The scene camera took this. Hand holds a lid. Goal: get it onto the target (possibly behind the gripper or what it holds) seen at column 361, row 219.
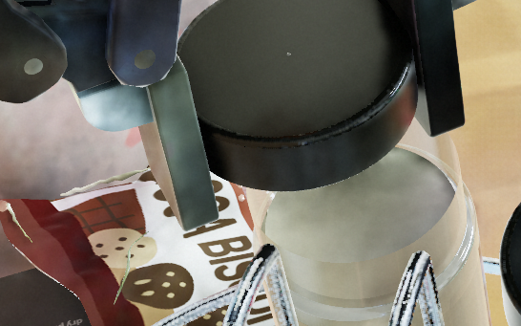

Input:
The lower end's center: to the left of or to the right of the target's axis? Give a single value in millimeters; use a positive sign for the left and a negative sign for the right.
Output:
6.9
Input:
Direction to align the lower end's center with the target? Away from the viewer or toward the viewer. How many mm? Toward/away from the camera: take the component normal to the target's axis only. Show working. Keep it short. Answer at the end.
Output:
Lower end at [297, 102], target at [361, 219]
Gap along the axis ≈ 22.4 mm
Pushed straight on, it lands at [315, 179]
Its miss has a component of 49.0 px away from the viewer
Scale that way ≈ 3.97 px/mm
Offset = 49.0 / 3.97 = 12.3 mm
Answer: Toward, 12.3 mm
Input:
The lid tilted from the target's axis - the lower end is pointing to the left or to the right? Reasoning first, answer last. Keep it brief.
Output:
Lower end at [297, 102]
10 mm back along its center line: [290, 64]
If it were straight, that would be at [289, 66]
The difference has a component of 1.7 px to the right
At about 5.48 px/mm, that's 1.7 / 5.48 = 0.3 mm
Its upper end leans asin(0.3 / 10) = 2° that way, so its lower end points to the left
Answer: Left
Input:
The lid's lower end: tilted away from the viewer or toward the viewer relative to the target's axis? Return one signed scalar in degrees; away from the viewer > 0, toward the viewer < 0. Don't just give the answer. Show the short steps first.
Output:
If it were straight, the lid would be seen about 43° from end-on
It's seen about 46° from end-on
Its upper end leans 46 - 43 = 3° away from the viewer, so its lower end points toward the viewer
Answer: -3
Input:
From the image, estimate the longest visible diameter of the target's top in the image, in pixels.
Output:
196 px
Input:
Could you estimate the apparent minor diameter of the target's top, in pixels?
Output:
151 px
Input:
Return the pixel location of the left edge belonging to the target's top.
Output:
[265, 240]
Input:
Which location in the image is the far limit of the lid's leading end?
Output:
[280, 23]
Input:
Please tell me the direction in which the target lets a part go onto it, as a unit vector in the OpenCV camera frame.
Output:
[0.19, 0.63, 0.76]
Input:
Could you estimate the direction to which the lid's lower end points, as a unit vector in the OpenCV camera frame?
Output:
[0.17, 0.66, 0.73]
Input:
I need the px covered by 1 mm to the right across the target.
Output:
5.2
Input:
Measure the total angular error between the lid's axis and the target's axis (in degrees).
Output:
3°
